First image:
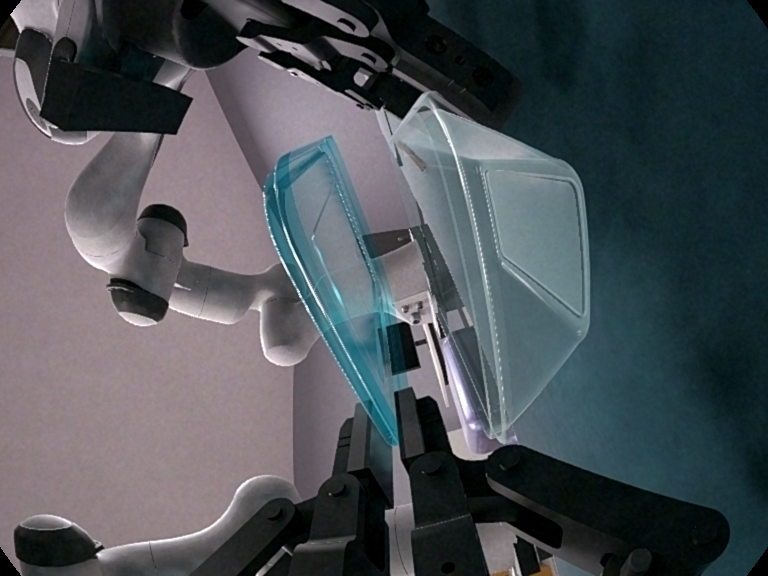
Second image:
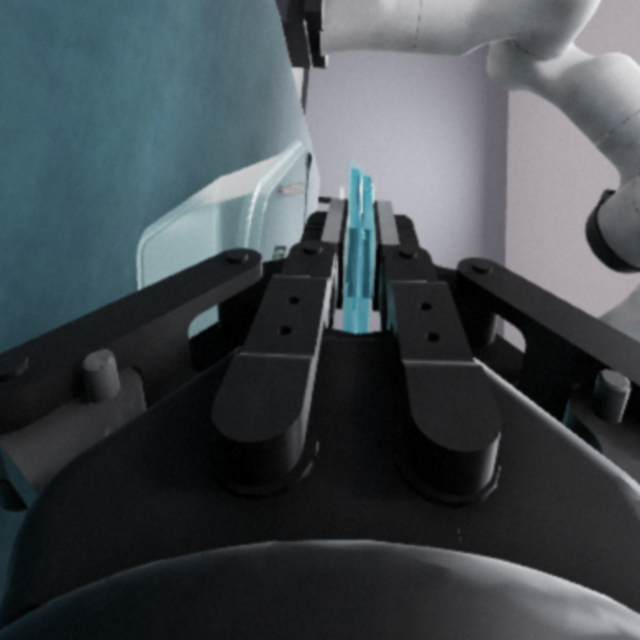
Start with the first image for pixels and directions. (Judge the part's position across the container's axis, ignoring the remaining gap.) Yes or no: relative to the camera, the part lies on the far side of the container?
Yes
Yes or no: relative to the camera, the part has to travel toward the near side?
Yes
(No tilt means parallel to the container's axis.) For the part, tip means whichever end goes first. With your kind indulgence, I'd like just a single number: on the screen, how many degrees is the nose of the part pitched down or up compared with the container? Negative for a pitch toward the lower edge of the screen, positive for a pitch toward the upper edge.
+2°
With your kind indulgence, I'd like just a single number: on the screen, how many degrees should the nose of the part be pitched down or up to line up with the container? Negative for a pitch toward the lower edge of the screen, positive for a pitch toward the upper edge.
-2°
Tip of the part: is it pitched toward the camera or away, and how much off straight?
Toward, 2°
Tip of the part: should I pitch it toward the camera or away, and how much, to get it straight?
Away, 2°
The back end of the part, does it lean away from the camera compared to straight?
Yes
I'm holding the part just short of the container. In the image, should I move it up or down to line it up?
down
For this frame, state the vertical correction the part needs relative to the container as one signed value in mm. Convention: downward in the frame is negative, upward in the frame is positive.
-2.9 mm
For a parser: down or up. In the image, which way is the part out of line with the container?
up
